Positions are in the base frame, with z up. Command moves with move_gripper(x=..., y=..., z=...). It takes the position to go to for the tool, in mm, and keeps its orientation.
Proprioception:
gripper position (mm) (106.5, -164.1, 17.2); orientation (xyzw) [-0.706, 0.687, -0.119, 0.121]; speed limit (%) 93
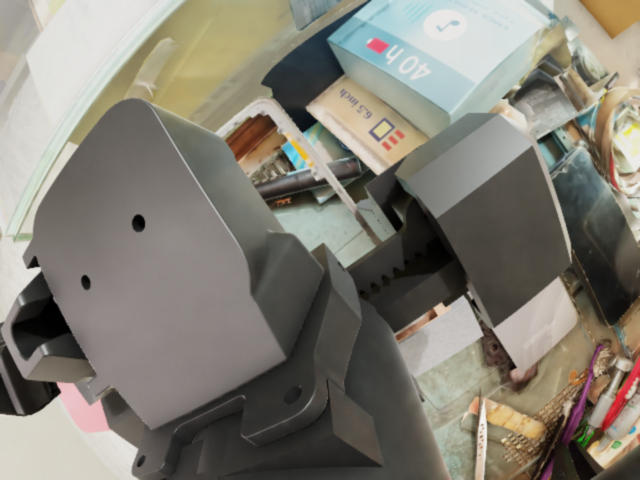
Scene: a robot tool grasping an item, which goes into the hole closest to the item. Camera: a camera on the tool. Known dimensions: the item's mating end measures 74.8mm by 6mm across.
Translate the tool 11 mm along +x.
move_gripper(x=117.5, y=-164.1, z=17.2)
